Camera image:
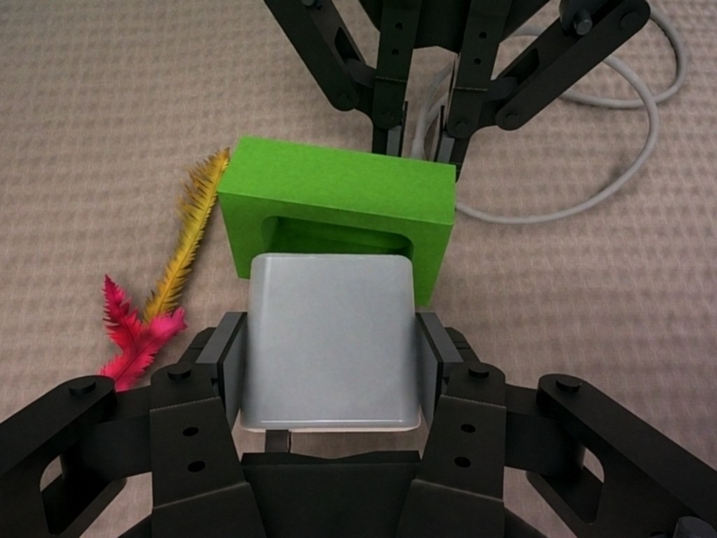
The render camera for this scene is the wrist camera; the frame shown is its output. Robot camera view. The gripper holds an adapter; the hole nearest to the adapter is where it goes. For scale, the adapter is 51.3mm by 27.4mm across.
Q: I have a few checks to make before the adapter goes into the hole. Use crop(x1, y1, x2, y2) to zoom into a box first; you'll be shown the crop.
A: crop(160, 138, 560, 538)
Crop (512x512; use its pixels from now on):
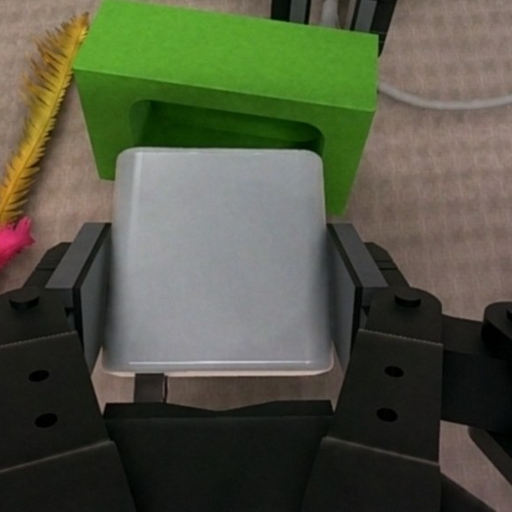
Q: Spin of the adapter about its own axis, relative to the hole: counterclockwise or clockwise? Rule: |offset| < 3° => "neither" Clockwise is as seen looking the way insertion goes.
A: neither
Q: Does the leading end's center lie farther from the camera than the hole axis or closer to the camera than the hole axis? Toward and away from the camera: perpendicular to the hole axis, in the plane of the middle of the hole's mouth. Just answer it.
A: closer
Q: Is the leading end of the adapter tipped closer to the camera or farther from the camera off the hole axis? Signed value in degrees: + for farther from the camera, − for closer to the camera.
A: -15
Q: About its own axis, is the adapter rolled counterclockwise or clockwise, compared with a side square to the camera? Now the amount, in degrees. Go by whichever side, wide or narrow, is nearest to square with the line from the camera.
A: 0°
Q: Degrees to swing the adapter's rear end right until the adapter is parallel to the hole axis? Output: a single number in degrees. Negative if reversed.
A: -12
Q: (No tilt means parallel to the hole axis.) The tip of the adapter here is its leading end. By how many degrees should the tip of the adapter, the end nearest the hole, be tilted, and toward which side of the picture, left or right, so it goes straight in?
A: 12° to the right
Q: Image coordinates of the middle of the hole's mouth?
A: x=225, y=146
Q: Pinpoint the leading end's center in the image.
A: x=220, y=166
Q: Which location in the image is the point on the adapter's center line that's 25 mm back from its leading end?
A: x=219, y=260
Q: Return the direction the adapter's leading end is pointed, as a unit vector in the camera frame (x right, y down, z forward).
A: [-0.01, -0.93, 0.36]
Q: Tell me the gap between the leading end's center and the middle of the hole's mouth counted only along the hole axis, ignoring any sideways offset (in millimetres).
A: 9.5
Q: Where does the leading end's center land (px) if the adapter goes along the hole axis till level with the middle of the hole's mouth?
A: x=226, y=138
